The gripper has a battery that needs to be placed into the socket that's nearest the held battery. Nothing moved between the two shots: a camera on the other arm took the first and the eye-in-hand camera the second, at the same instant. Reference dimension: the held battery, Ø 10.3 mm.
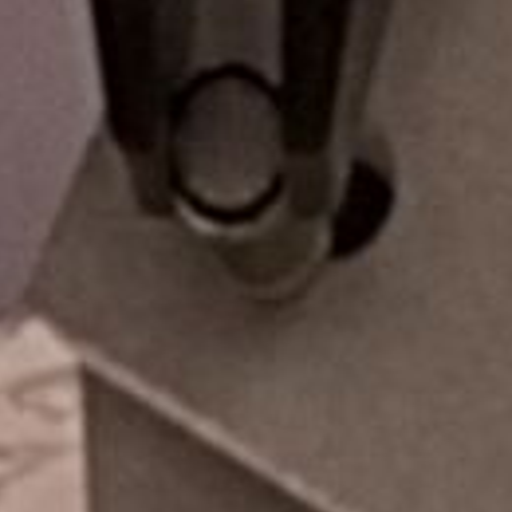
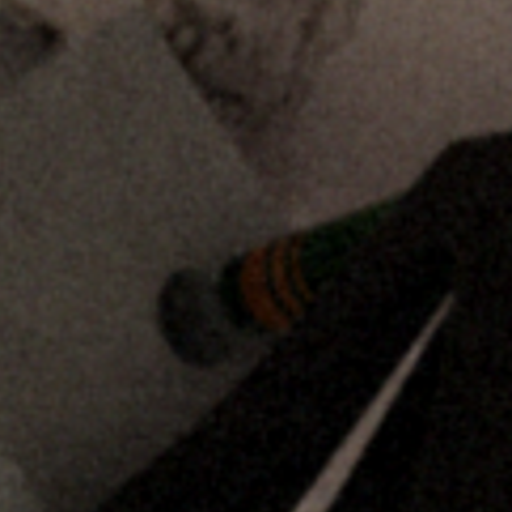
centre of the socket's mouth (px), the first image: (329, 180)
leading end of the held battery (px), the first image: (274, 241)
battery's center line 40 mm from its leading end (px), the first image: (231, 149)
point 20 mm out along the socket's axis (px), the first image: (320, 134)
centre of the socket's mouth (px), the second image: (198, 317)
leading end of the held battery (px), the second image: (243, 298)
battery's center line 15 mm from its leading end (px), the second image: (332, 266)
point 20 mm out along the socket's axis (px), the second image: (317, 272)
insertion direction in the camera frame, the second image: [-0.71, 0.25, 0.66]
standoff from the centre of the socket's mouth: 1 mm
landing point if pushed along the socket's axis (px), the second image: (235, 301)
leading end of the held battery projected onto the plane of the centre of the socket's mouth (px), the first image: (275, 243)
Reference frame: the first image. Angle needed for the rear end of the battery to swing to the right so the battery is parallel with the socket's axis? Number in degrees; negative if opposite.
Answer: 1
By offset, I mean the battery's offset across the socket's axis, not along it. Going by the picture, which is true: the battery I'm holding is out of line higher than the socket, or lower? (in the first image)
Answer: lower
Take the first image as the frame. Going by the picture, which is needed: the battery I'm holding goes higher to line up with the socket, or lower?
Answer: higher
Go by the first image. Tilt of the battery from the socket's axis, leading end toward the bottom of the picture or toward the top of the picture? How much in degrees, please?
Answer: 0°
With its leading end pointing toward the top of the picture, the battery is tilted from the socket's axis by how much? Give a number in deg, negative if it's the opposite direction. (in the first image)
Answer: 0
